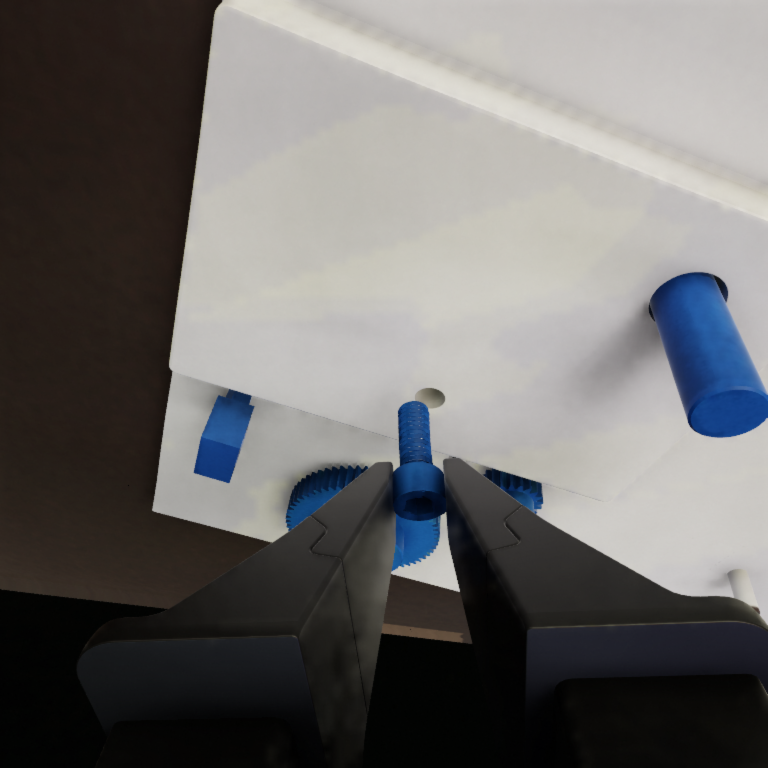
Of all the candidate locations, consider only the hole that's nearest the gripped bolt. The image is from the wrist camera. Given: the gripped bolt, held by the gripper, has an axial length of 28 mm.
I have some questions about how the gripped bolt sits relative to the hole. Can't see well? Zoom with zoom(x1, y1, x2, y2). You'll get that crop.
zoom(270, 250, 570, 550)
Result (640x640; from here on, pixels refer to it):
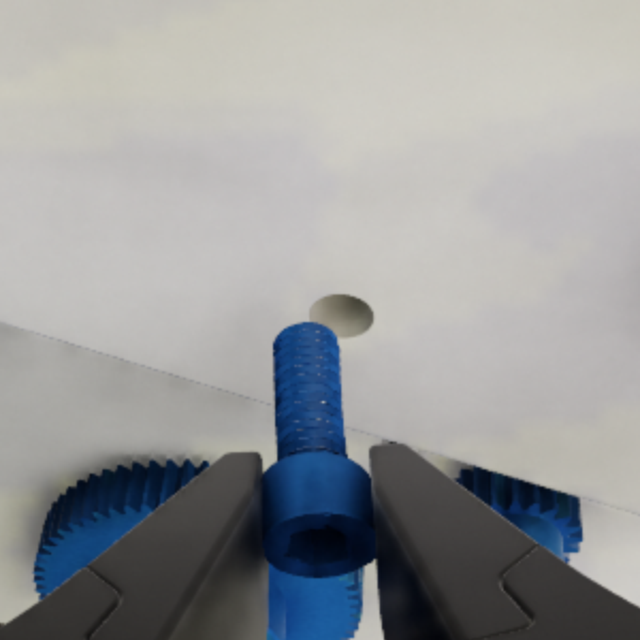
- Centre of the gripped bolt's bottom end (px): [306, 344]
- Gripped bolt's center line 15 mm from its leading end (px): [312, 447]
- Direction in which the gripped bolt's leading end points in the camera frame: [-0.02, -0.72, 0.69]
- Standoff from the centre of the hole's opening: 2.16 cm
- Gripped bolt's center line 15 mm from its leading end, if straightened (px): [296, 446]
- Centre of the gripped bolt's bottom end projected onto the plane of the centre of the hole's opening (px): [318, 219]

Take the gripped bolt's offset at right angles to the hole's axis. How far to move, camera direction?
18.2 mm away from the camera.

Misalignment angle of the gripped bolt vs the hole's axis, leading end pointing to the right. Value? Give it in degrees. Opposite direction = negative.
-7

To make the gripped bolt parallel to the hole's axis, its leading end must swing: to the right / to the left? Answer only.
Right

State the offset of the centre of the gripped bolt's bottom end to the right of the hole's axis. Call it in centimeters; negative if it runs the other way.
-0.41

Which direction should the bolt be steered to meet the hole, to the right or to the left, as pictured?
It should be steered to the right.
